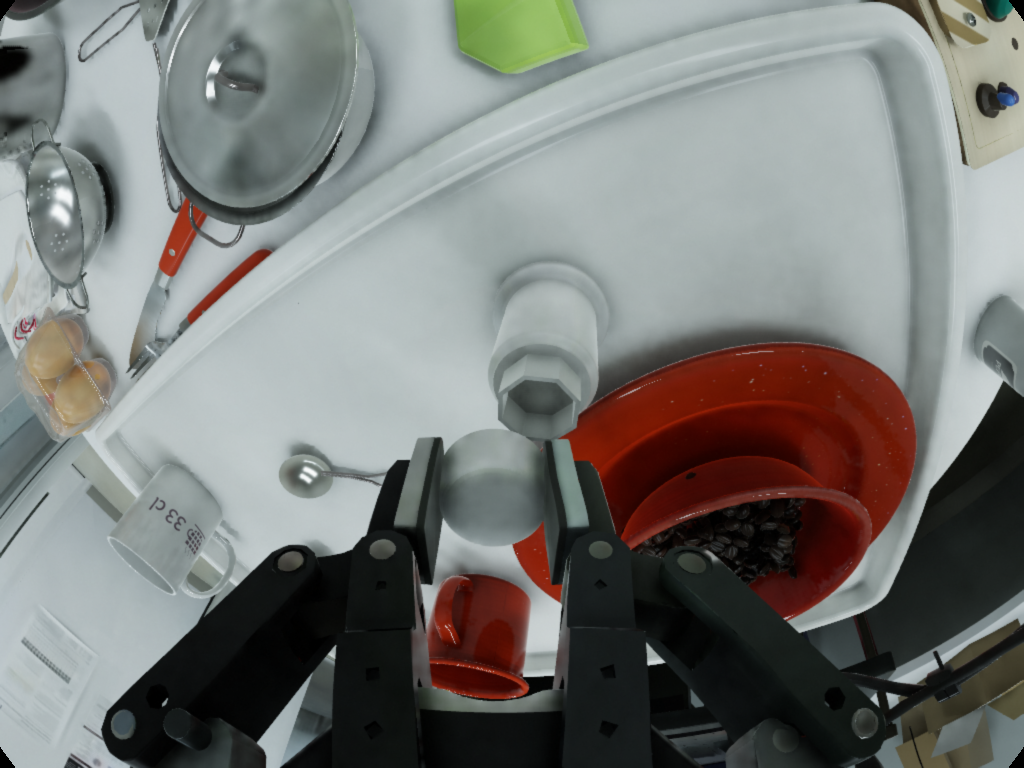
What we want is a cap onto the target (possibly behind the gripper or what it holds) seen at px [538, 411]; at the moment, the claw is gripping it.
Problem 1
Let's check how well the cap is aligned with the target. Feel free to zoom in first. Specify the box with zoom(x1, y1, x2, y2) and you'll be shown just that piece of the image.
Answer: zoom(410, 340, 650, 580)
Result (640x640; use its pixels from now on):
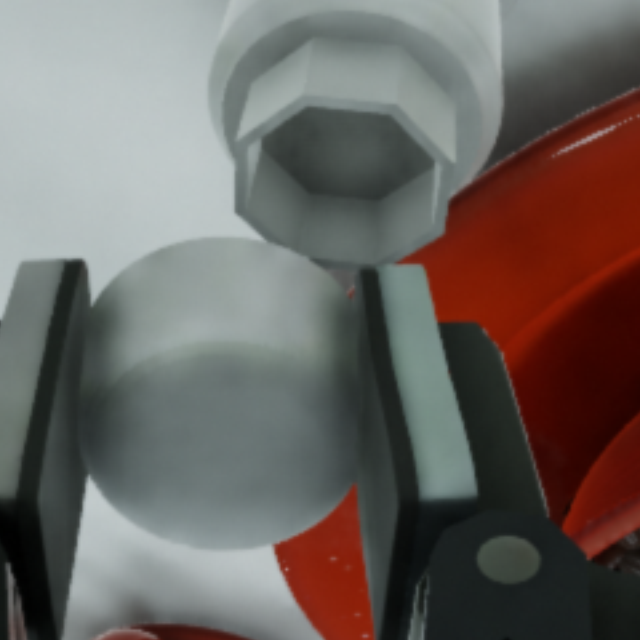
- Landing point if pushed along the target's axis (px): (246, 264)
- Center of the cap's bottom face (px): (224, 365)
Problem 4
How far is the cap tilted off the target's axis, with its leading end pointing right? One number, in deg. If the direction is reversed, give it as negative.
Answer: -7
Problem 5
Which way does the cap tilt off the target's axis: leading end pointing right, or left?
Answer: Left
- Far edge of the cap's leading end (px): (210, 476)
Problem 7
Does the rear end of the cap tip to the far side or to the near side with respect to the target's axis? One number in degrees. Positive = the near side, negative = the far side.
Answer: 14
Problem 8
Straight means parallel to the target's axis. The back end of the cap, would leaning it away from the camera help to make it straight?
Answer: Yes
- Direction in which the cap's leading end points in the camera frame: [-0.03, -0.36, 0.93]
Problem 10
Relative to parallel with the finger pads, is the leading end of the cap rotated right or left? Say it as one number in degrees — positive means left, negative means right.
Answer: 0
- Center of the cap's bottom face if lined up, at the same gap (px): (327, 290)
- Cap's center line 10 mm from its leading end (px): (223, 418)
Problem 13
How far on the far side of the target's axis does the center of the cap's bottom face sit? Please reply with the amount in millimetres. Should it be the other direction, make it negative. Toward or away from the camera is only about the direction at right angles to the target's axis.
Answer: 14.0
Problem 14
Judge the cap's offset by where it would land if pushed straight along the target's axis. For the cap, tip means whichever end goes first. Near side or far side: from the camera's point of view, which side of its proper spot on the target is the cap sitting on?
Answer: Far side
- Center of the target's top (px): (341, 189)
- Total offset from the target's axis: 16.9 mm
